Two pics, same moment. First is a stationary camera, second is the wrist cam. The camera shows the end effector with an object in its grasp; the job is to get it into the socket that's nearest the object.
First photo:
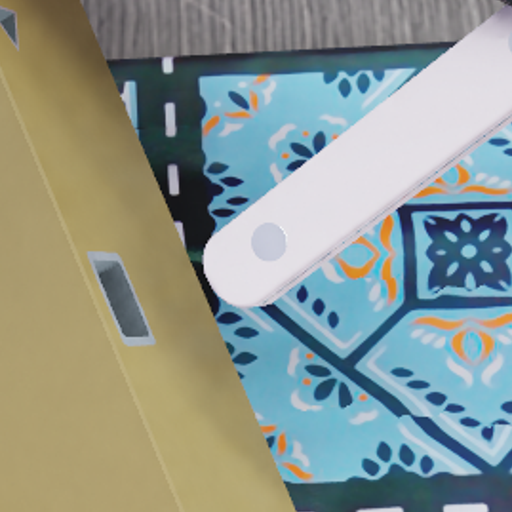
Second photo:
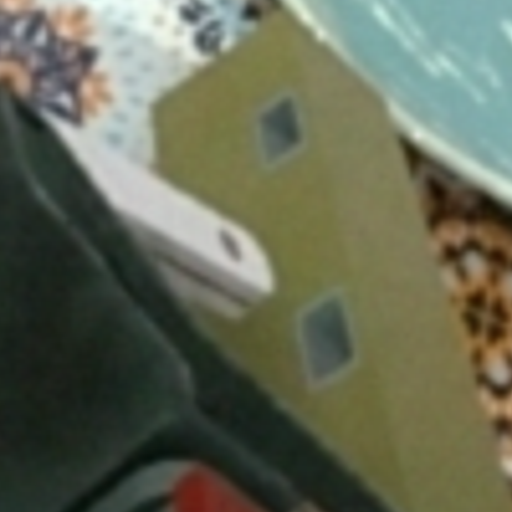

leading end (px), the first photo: [220, 286]
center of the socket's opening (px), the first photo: [121, 298]
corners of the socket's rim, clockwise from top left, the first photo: [91, 259], [119, 261], [150, 336], [123, 337]
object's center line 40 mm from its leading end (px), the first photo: [437, 119]
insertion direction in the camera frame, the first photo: [-0.83, 0.40, 0.39]
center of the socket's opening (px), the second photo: [326, 338]
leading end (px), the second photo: [253, 283]
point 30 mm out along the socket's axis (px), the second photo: [209, 248]
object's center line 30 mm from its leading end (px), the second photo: [136, 216]
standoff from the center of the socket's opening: 14.1 mm
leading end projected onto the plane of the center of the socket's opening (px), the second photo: [305, 323]
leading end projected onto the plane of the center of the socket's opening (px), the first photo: [143, 327]
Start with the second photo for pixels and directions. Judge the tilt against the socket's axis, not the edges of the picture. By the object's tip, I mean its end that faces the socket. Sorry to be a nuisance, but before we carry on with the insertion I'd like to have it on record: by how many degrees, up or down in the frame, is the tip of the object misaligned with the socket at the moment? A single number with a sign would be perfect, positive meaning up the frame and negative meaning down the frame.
+5°
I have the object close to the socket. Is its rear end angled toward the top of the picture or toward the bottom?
Bottom
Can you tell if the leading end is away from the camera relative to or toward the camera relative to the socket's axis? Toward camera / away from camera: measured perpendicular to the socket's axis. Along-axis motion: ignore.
away
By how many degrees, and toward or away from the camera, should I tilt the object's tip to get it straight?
8 degrees, toward the camera.
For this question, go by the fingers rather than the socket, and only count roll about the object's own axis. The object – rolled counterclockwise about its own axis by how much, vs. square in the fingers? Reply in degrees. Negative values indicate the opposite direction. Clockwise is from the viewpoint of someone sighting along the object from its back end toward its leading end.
-4
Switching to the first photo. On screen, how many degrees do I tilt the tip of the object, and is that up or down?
9°, up
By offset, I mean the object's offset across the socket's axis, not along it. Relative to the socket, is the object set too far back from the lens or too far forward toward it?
Too far back from the lens, 2.1 mm.
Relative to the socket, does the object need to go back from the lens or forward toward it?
Forward toward the lens, 2.1 mm.
